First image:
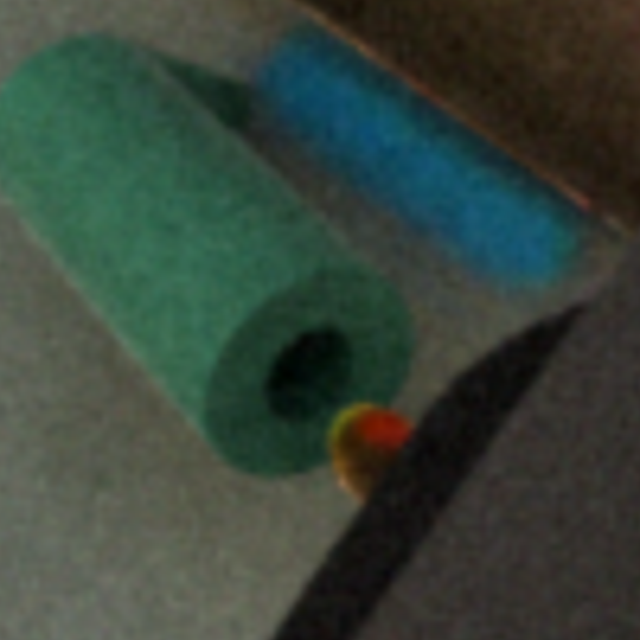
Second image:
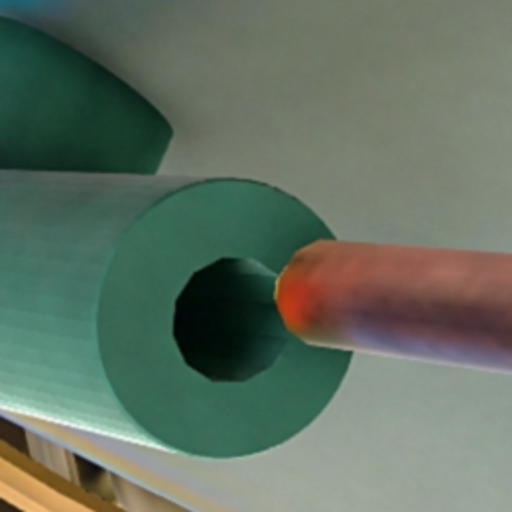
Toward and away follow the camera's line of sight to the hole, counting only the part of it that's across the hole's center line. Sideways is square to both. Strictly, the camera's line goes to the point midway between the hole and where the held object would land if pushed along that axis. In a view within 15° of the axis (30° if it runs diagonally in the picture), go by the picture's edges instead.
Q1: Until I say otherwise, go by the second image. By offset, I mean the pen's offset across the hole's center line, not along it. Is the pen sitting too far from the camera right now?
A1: Yes

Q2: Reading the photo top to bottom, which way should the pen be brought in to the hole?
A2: Toward the bottom

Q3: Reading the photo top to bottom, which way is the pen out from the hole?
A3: Toward the top
